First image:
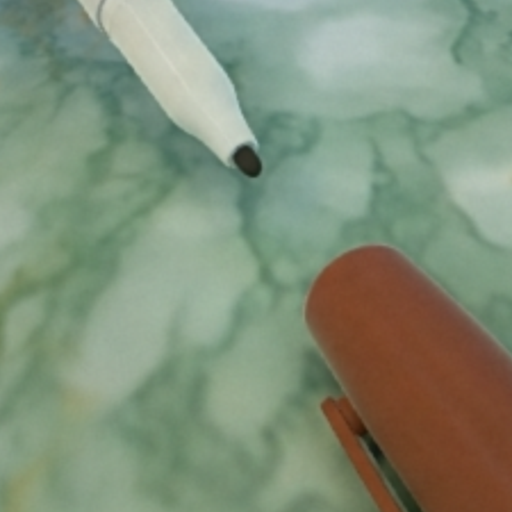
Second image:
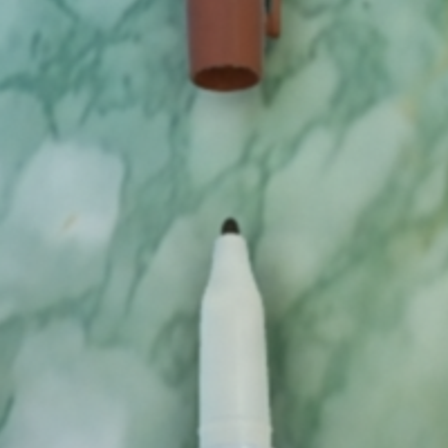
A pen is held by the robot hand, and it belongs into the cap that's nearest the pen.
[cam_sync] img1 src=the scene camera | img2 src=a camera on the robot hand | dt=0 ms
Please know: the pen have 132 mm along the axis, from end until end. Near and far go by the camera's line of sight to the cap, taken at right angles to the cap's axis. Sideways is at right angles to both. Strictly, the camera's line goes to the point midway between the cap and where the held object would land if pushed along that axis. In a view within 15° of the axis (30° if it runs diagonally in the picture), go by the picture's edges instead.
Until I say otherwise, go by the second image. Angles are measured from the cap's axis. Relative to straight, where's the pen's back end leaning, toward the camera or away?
It's leaning toward the camera.
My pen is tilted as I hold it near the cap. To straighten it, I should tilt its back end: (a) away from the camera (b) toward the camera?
a
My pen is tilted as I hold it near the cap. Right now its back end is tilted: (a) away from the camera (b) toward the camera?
b
